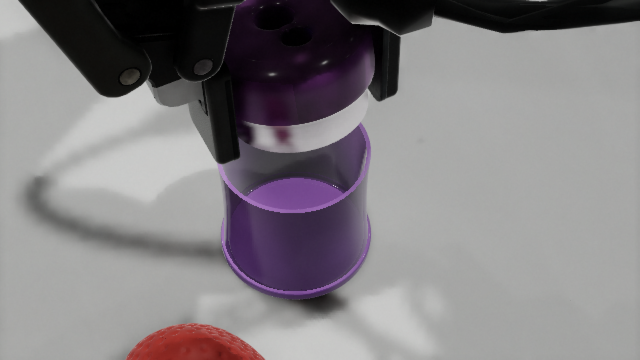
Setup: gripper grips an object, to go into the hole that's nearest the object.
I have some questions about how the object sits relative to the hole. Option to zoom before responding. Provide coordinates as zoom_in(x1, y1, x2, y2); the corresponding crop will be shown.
zoom_in(150, 10, 440, 300)
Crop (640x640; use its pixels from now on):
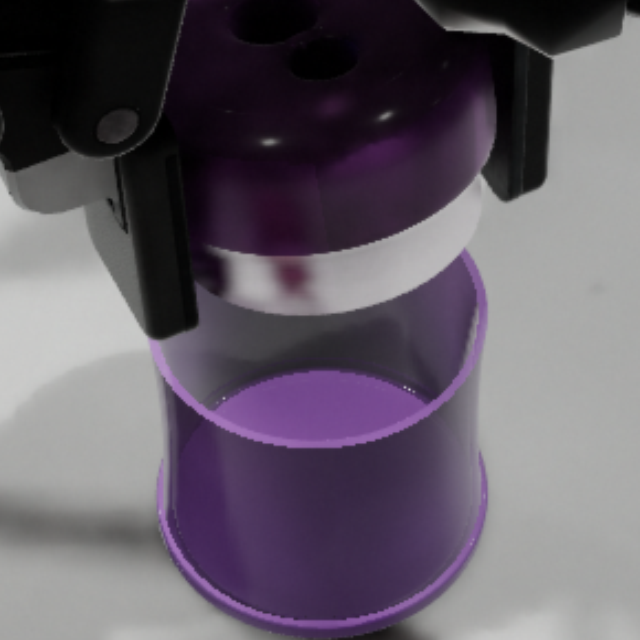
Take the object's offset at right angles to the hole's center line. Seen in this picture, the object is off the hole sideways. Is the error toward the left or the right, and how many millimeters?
Toward the right, 1.6 mm
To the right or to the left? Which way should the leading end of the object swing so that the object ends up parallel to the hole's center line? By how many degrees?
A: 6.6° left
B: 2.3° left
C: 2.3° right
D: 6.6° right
A
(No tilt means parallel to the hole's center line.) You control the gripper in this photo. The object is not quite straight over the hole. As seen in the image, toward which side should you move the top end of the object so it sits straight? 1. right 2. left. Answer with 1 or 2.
1
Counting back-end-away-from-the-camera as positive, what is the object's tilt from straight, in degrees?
10.6 degrees
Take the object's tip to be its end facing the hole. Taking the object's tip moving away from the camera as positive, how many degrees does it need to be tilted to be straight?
10.6°
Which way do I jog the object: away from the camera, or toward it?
toward
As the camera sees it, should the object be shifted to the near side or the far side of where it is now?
the near side
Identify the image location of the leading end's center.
(327, 212)
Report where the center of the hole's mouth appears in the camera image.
(316, 309)
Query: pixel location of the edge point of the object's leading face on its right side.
(481, 194)
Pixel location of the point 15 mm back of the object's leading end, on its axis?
(310, 118)
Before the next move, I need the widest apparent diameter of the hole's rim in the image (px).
324
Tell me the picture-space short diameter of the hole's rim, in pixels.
250
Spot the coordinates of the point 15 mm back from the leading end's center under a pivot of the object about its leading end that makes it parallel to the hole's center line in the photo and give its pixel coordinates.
(325, 132)
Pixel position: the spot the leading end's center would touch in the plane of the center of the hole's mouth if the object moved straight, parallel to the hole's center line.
(327, 242)
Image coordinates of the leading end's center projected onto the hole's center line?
(316, 280)
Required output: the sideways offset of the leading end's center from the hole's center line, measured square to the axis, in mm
11.3
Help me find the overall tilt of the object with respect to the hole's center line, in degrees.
12.5
